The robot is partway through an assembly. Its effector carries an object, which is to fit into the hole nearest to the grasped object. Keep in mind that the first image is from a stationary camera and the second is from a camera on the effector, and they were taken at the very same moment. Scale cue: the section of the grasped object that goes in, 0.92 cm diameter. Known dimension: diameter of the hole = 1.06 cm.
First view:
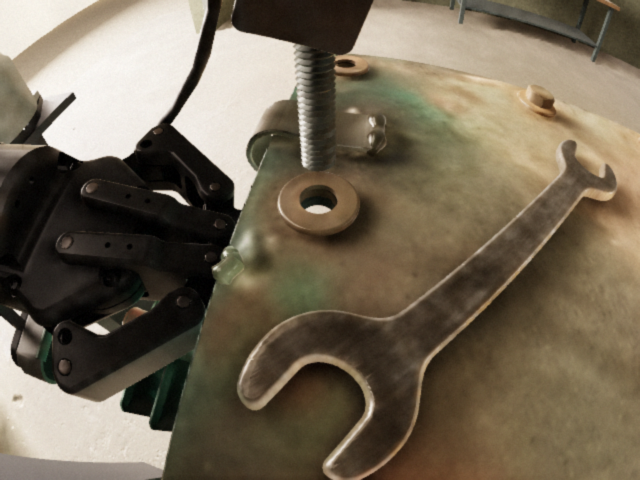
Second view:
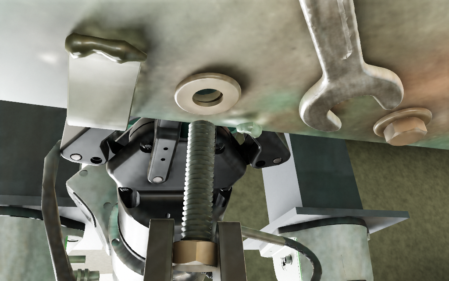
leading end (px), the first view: (318, 163)
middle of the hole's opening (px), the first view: (318, 198)
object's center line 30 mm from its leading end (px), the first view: (314, 55)
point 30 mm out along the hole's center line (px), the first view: (318, 110)
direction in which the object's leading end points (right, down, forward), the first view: [0.03, 0.64, 0.77]
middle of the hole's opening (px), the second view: (207, 97)
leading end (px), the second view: (202, 125)
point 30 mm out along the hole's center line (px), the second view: (213, 175)
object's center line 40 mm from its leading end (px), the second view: (195, 245)
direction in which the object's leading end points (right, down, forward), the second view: [0.02, -0.89, 0.46]
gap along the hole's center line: 11 mm
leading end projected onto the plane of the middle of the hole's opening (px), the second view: (200, 97)
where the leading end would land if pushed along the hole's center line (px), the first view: (318, 192)
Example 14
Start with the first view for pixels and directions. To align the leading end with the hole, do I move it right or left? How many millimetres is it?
0 mm
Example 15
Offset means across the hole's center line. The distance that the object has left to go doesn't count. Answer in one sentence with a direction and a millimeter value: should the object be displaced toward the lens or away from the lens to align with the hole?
It should be displaced 3 mm toward the lens.
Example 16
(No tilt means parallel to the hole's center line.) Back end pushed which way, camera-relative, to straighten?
Toward the camera.
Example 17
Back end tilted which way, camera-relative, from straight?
Away from the camera.
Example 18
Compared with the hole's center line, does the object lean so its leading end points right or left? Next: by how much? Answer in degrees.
right, 2°
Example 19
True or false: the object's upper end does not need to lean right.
false
